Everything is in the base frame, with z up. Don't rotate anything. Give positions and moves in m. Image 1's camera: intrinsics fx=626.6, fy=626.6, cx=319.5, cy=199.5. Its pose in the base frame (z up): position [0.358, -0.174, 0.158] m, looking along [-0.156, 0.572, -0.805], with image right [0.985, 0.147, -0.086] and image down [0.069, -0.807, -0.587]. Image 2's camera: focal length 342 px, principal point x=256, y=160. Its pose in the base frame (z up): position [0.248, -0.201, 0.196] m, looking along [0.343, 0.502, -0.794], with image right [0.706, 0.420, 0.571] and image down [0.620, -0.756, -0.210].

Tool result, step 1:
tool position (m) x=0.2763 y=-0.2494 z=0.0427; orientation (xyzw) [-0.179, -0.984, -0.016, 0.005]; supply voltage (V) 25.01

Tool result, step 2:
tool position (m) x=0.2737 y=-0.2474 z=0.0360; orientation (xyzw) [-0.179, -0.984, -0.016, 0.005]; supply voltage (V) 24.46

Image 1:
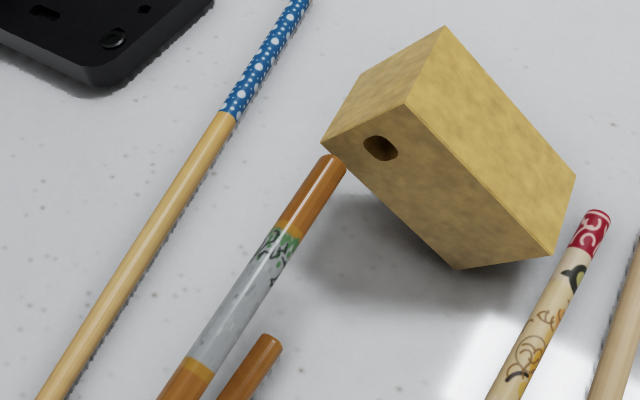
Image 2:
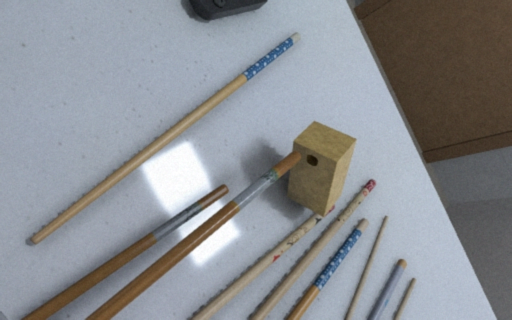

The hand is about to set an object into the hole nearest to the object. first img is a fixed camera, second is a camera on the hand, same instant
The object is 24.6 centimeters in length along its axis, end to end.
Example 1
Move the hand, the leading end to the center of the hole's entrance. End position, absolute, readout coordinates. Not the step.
x=0.2844 y=-0.2436 z=0.0376
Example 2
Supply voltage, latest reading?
24.46 V
